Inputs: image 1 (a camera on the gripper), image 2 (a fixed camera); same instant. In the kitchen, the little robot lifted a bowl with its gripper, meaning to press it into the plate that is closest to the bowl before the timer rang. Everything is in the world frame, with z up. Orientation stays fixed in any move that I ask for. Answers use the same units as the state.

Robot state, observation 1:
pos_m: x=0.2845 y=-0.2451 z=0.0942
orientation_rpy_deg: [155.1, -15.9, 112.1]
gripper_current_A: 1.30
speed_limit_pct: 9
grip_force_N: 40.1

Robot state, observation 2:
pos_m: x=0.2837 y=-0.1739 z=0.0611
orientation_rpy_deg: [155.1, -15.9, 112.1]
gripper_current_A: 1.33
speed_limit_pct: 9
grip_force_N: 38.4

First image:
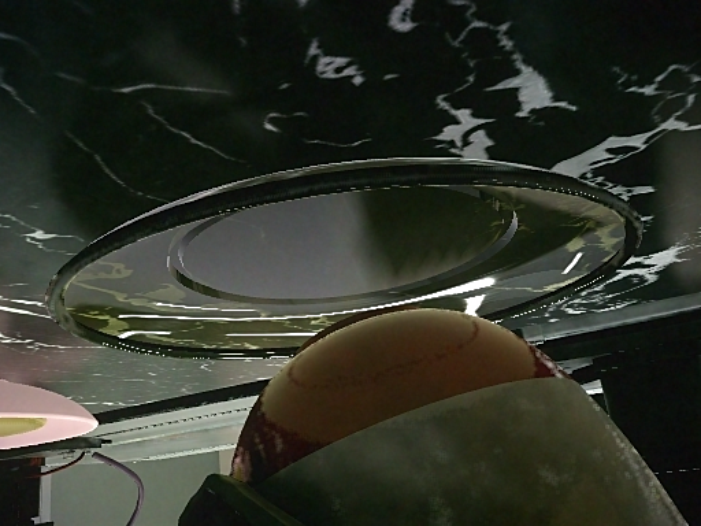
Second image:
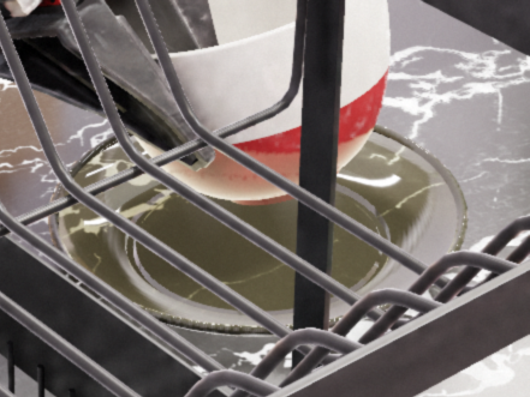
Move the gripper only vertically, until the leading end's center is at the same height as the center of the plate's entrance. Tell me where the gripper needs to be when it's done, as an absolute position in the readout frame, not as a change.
x=0.2837 y=-0.1739 z=0.0506
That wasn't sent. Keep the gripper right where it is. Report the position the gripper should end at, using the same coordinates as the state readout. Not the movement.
x=0.2837 y=-0.1739 z=0.0611
